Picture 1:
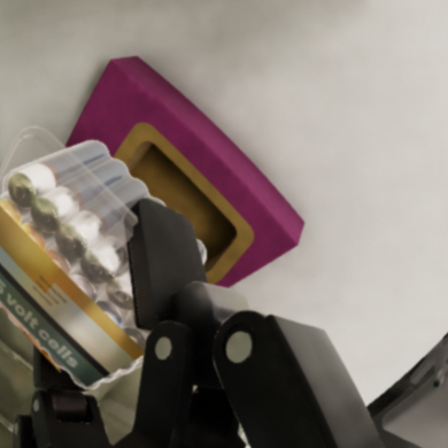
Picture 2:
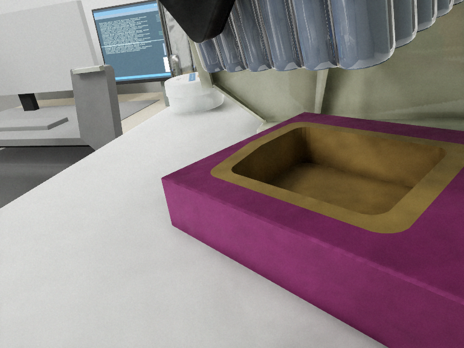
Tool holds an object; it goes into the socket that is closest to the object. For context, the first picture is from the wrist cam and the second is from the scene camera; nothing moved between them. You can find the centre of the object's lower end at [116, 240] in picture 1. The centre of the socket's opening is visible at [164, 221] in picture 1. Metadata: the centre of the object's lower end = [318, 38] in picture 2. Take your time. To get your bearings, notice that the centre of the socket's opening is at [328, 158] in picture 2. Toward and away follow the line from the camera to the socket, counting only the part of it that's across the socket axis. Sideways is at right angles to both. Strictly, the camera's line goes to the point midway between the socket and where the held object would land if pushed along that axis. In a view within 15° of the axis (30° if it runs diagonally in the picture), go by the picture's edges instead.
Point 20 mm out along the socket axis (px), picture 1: [144, 240]
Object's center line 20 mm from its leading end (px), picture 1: [89, 265]
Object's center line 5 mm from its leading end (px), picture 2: [315, 21]
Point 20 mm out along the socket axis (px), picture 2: [328, 110]
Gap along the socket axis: 47.4 mm
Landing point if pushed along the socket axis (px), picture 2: [321, 178]
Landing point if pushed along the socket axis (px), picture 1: [172, 193]
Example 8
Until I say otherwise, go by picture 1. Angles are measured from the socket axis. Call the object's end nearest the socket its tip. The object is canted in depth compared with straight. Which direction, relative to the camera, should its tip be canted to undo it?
Toward the camera
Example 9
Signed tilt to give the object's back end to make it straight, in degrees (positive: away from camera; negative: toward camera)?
+11°
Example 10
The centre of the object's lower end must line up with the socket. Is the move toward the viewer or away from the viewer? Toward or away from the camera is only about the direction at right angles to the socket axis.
Away
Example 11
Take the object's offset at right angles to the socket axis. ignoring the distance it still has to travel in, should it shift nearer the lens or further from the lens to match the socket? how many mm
further from the lens, 16.1 mm
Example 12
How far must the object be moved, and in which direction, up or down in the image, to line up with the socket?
8.1 mm down
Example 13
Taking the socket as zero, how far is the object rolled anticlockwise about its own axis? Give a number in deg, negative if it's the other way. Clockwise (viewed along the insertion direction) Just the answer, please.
-1
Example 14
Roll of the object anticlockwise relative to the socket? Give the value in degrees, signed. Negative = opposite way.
-1
